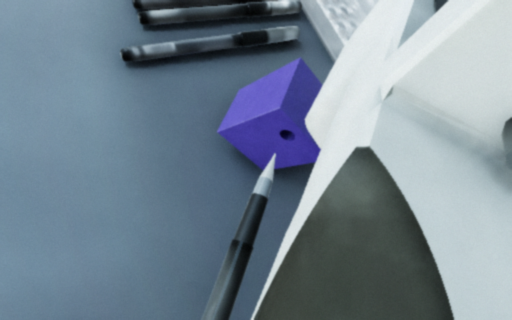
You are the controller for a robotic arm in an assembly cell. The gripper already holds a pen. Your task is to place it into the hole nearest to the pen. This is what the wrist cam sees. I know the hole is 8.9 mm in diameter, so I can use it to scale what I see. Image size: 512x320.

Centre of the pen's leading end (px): (275, 153)
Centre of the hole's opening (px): (287, 135)
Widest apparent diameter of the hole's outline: 17 px
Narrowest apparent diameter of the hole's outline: 9 px
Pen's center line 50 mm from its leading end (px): (239, 253)
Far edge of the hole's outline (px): (285, 139)
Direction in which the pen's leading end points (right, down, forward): [0.33, -0.83, 0.44]
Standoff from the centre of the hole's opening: 1.72 cm
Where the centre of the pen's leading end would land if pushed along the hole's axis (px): (285, 127)
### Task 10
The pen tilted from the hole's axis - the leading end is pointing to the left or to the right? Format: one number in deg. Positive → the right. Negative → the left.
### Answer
-1
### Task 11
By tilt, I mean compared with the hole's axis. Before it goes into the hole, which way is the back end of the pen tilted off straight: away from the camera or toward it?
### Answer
The back end is tilted 2° away from the camera.
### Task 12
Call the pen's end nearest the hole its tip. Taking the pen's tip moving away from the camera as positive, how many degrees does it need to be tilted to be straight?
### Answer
2°
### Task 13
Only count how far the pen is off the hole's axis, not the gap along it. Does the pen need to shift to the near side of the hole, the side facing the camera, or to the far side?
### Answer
far
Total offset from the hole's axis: 0.67 cm
